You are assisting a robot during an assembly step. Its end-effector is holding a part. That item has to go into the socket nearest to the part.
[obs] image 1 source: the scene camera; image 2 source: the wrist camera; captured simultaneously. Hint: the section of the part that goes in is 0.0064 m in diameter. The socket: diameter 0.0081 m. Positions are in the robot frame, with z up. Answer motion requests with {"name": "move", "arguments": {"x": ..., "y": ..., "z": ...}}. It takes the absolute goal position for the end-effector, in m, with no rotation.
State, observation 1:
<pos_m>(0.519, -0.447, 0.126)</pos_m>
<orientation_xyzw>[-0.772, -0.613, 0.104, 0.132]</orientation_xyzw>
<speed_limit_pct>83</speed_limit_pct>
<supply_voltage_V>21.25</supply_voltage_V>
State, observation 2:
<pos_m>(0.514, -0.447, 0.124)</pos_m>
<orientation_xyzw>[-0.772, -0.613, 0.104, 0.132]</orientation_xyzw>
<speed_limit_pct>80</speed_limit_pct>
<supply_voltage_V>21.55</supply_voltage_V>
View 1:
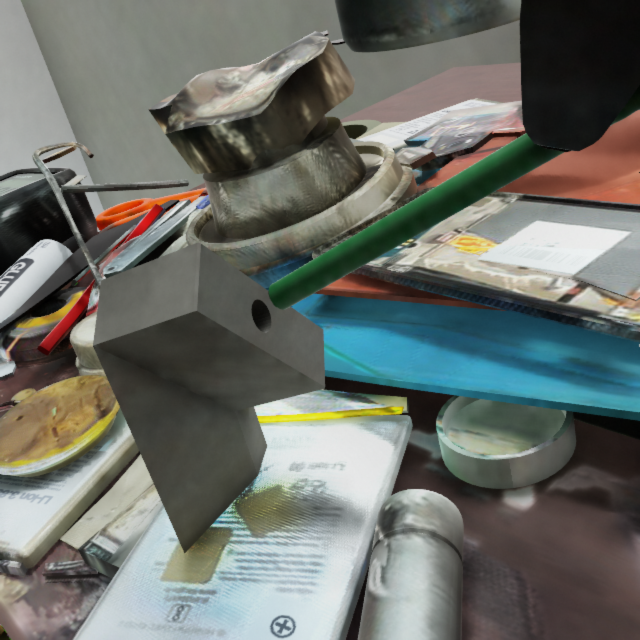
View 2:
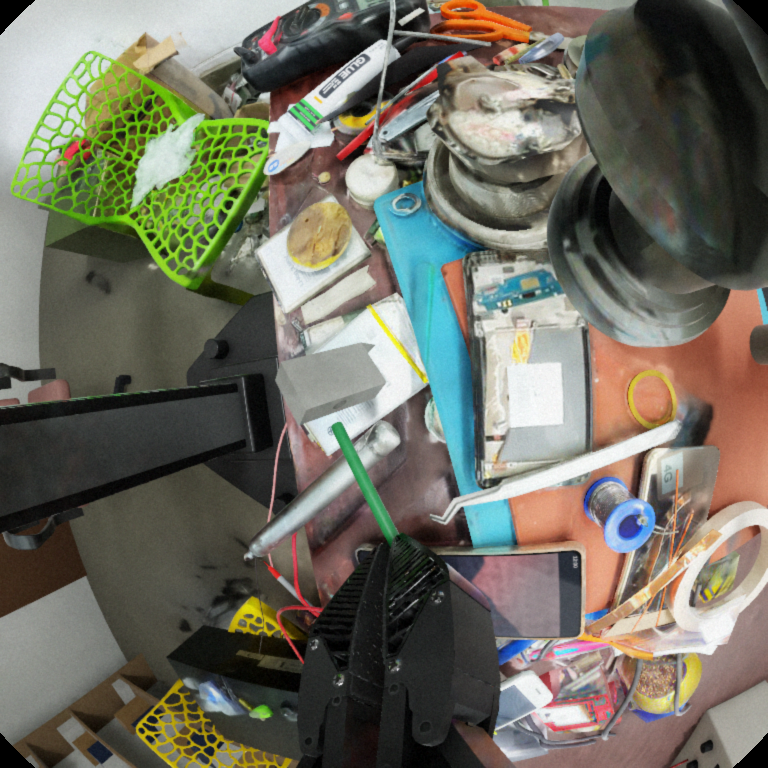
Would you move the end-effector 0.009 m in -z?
{"name": "move", "arguments": {"x": 0.514, "y": -0.447, "z": 0.115}}

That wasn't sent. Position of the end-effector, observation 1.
(0.519, -0.447, 0.126)

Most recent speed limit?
80%

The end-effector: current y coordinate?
-0.447
